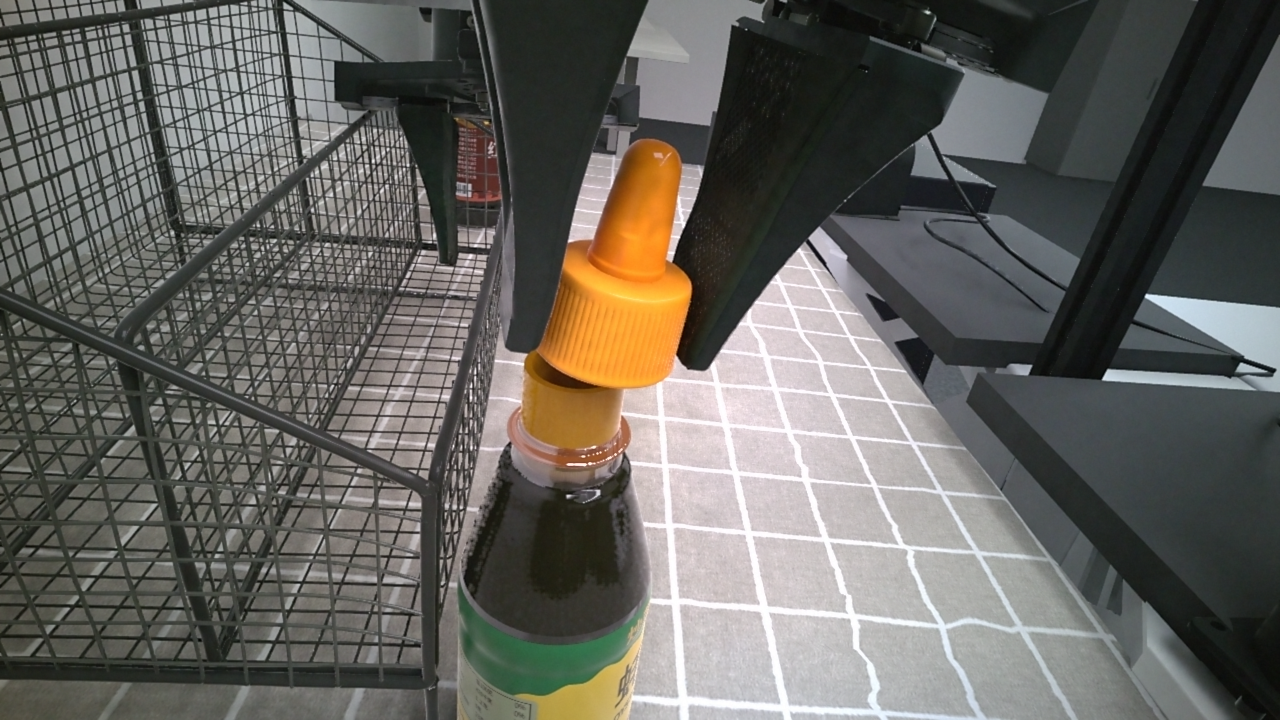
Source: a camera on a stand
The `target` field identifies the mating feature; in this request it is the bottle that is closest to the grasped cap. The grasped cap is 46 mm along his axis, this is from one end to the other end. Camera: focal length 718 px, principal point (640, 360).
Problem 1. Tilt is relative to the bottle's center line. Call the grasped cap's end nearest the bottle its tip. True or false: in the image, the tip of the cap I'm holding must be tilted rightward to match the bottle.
True
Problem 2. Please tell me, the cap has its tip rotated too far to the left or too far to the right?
Too far to the left.
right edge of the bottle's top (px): (627, 371)
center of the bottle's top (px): (575, 365)
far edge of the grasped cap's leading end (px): (605, 316)
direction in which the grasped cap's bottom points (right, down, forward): [-0.25, 0.84, 0.48]
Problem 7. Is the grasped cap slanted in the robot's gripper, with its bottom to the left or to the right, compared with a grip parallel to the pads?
right
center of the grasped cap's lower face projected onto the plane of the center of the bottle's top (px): (597, 397)
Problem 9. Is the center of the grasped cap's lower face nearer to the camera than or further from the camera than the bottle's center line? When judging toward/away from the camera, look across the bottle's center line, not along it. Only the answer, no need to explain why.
nearer
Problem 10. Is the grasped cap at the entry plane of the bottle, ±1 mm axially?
no
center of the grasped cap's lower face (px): (603, 349)
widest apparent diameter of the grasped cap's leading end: 145 px
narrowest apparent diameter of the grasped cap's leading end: 69 px
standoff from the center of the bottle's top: 13 mm
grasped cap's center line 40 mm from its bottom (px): (649, 172)
